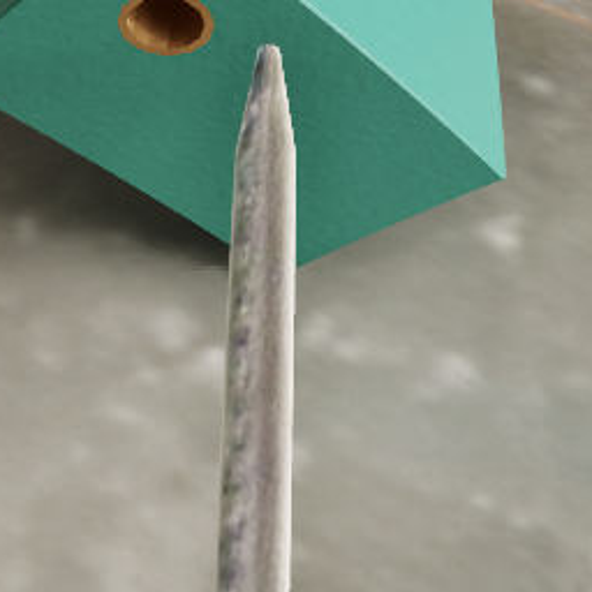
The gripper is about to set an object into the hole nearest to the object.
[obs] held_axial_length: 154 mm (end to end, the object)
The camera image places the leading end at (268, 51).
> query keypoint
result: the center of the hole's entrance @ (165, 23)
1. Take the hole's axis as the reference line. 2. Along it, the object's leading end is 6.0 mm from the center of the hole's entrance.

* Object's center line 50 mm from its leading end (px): (255, 513)
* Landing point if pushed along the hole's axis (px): (271, 11)

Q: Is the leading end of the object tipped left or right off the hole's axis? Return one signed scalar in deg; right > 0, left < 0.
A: -1

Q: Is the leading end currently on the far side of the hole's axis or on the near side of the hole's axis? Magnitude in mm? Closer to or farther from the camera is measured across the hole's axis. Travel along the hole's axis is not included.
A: Near side, 2.9 mm

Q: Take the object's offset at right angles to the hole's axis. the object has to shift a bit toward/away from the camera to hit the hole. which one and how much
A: away, 2.9 mm

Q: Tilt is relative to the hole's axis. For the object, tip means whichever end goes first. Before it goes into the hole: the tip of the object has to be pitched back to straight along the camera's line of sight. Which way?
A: Toward the lens

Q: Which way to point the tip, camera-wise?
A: Toward the camera.
